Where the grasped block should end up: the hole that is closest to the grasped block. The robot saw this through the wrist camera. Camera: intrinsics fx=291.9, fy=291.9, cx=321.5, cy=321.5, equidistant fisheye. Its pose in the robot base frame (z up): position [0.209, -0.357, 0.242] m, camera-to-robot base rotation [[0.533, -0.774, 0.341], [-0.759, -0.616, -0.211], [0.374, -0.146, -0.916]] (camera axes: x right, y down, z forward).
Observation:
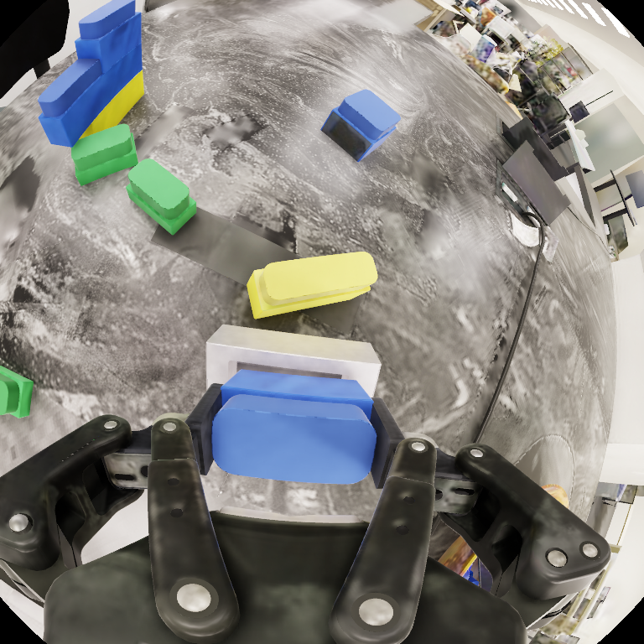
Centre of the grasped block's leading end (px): (296, 403)
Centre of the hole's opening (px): (285, 395)
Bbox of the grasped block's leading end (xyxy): [237, 368, 357, 434]
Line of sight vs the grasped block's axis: 17.6°
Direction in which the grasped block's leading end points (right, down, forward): [-0.06, -0.03, 1.00]
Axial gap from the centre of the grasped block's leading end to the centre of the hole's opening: 6.7 mm
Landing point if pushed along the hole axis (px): (296, 397)

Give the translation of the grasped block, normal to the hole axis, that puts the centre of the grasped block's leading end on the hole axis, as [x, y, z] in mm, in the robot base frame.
[-2.6, 5.4, -1.6]

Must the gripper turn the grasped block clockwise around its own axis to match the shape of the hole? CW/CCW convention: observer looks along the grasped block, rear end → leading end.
Yes

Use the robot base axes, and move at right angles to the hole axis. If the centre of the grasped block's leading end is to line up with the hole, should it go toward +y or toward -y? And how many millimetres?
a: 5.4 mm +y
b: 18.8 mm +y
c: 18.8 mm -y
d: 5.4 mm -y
a

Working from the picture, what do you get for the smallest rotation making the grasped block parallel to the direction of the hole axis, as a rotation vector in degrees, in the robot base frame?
[7, -13, 4]

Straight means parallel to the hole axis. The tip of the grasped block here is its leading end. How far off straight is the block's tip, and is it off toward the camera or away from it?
15.3°, away from the camera

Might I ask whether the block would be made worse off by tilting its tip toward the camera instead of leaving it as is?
No

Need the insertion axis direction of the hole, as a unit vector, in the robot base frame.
[0.53, 0.00, -0.85]
